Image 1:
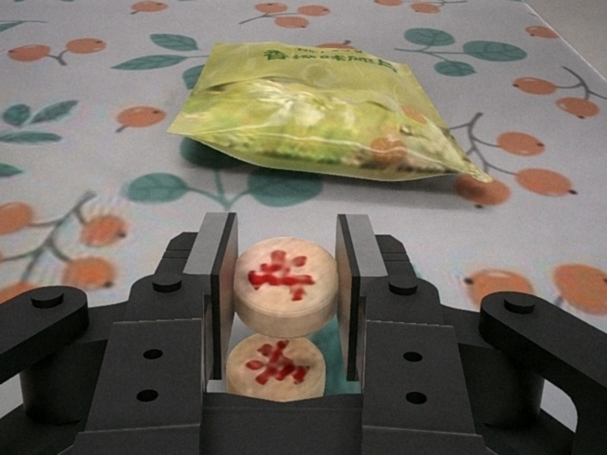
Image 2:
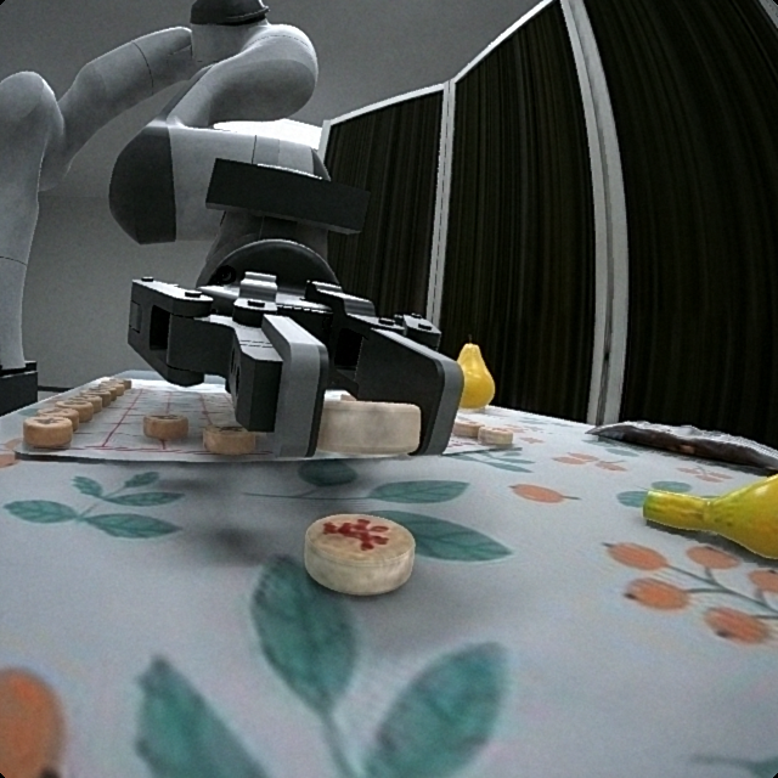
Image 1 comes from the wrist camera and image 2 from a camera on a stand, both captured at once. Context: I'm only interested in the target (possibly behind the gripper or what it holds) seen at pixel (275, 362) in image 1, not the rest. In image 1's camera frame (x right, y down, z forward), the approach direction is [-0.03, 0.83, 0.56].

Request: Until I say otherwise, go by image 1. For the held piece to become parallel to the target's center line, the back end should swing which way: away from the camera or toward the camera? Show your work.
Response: If it were straight, the held piece would be seen about 50° from end-on
It's seen about 43° from end-on
Its back end leans 50 - 43 = 7° toward the camera, so its leading end points away from the camera
Final answer: Away
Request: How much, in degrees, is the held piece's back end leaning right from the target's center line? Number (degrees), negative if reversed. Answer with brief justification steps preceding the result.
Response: Leading end at [286, 300]
10 mm back along its center line: [286, 269]
If it were straight, that would be at [286, 265]
The difference has a component of 0.3 px left
At about 4.48 px/mm, that's 0.3 / 4.48 = 0.1 mm
Its back end leans asin(0.1 / 10) = 1° that way, so its leading end points right
Final answer: -1
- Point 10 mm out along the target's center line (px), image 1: [276, 332]
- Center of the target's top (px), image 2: [361, 533]
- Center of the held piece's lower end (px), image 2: [359, 448]
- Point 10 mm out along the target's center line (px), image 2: [364, 492]
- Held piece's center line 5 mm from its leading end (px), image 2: [360, 424]
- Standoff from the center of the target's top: 20.0 mm
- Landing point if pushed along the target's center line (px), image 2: [351, 534]
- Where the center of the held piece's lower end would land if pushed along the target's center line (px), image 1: [285, 362]
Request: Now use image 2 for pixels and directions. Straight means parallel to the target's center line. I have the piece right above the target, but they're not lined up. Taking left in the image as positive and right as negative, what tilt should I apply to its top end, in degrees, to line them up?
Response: -3°
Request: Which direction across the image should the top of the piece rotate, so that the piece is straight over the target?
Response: Right
